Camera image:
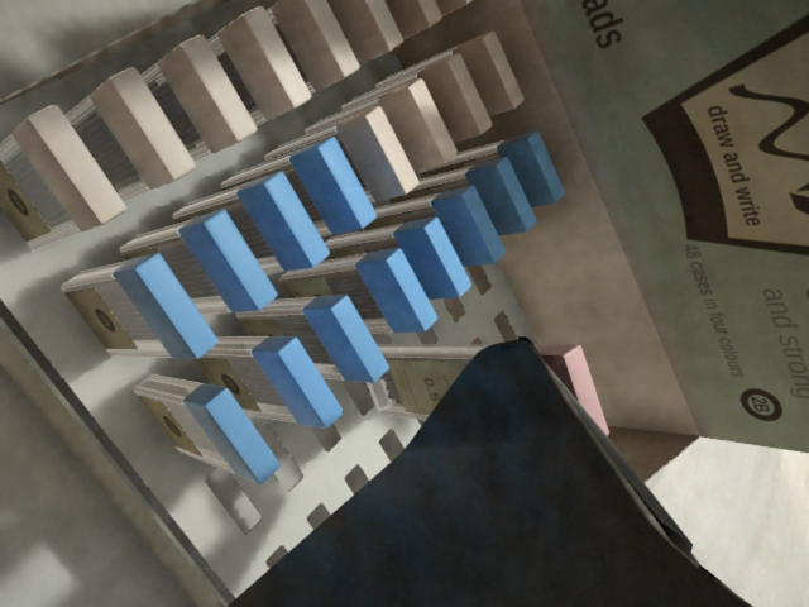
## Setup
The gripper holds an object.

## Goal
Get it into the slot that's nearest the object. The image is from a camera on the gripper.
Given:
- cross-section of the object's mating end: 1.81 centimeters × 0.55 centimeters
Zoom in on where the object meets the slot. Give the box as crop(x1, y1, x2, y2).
crop(230, 260, 470, 500)
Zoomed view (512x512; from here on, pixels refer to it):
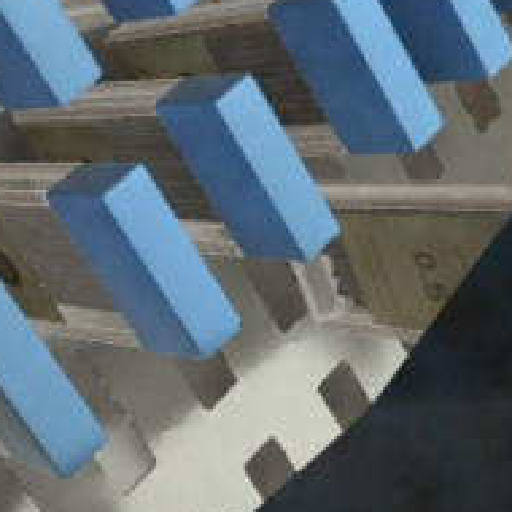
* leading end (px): (305, 254)
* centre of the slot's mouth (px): (264, 265)
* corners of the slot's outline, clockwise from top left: (212, 222), (245, 192), (313, 305), (283, 336)
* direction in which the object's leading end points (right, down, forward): [-0.56, 0.05, 0.83]
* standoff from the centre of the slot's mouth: 2.6 mm
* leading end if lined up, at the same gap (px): (277, 266)
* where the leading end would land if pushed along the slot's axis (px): (292, 253)
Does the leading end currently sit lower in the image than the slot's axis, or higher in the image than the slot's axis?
higher
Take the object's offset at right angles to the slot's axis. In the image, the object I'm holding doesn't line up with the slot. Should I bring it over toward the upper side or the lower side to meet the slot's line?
lower
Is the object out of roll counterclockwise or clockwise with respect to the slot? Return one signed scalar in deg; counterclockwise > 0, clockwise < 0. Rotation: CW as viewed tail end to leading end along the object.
-13
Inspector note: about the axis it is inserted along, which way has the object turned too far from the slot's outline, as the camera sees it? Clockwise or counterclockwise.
clockwise
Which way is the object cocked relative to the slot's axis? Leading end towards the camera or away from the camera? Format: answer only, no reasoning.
away
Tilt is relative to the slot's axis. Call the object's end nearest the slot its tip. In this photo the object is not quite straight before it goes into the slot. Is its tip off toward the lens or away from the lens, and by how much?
Away from the lens, 6°
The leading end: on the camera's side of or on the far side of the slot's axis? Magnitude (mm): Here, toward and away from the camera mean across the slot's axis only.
4.2 mm to the far side
